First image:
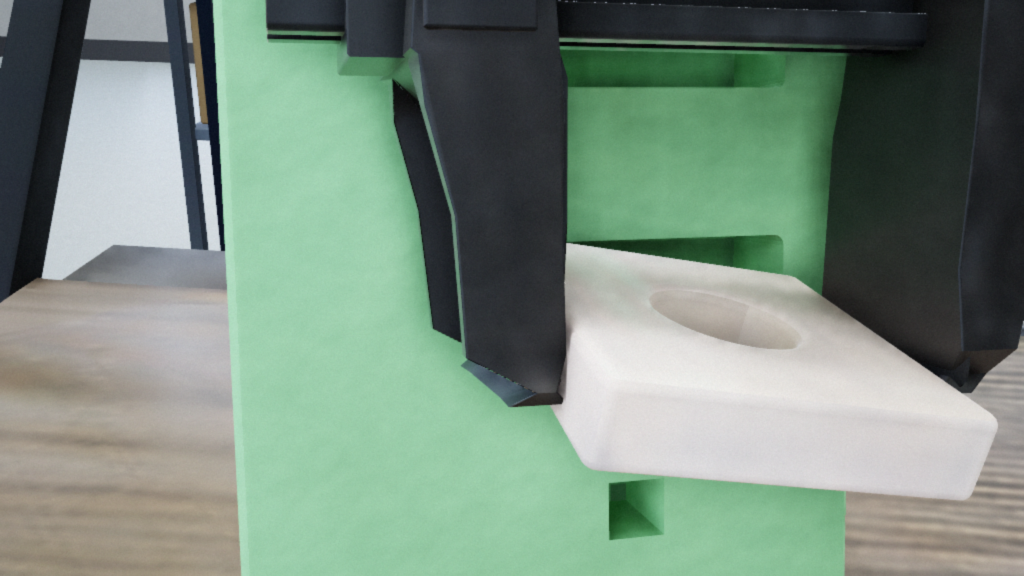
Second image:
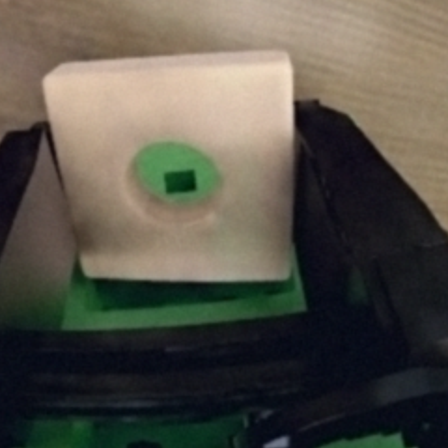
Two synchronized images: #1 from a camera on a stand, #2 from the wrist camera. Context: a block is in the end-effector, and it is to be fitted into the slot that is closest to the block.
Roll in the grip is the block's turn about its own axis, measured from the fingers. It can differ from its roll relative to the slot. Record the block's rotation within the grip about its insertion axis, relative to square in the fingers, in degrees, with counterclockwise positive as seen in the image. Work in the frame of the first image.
-10°
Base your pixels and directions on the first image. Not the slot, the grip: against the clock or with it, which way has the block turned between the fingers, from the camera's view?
with
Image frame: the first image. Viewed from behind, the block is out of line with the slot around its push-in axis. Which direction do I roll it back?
Counterclockwise
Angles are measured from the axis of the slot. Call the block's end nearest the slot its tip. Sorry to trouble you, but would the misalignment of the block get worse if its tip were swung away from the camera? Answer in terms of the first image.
No
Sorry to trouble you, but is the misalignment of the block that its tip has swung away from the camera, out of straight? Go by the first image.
No
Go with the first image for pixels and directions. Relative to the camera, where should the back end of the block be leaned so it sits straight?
Toward the camera
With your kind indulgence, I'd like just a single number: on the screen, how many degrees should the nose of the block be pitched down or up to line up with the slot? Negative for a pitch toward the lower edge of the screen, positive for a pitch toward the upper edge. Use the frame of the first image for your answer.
-14°
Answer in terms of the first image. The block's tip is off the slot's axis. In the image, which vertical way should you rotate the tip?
Down
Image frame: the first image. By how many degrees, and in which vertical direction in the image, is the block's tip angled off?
14° up
